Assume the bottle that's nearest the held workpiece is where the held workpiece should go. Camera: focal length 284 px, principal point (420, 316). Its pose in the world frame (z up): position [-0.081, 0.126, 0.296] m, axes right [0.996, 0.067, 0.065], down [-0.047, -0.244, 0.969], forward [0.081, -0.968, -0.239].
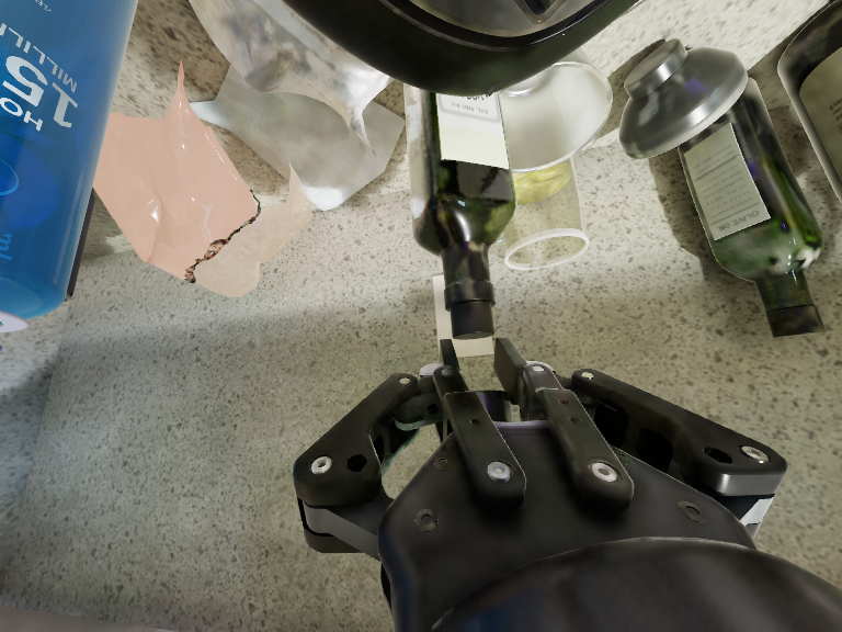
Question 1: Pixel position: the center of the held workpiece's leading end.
(479, 394)

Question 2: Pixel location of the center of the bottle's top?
(473, 336)

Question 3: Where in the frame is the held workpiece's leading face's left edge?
(451, 395)

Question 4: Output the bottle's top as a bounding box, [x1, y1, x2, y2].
[452, 332, 495, 340]

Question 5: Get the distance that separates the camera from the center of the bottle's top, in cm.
16.9 cm

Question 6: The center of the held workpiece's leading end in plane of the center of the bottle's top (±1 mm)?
no

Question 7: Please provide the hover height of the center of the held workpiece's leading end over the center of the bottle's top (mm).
32.3 mm

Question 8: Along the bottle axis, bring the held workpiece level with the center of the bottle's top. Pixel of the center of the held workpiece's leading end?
(473, 334)

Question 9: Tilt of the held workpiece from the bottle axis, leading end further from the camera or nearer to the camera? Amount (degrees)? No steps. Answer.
further, 10°

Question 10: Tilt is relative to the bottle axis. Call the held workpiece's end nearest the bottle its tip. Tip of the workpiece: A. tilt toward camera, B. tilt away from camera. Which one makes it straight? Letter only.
A

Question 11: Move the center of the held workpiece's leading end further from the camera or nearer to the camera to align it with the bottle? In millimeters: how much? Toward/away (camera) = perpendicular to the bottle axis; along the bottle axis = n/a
Hard to tell from this view: somewhere between 3.0 mm further and 20.0 mm further. A closer look or another angle would help.

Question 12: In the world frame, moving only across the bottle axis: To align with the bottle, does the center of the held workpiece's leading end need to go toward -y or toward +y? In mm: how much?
-y, 7.2 mm

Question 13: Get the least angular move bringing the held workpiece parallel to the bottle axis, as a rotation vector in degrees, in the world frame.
[9, 3, 0]

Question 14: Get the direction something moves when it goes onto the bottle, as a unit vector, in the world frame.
[0.00, 0.00, -1.00]

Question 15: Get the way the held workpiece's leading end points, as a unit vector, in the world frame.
[0.06, -0.16, -0.99]

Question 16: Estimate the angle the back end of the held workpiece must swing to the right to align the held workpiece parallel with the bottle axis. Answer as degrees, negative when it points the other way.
1

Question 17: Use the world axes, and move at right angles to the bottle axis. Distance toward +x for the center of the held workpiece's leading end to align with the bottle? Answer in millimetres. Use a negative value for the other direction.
1.8
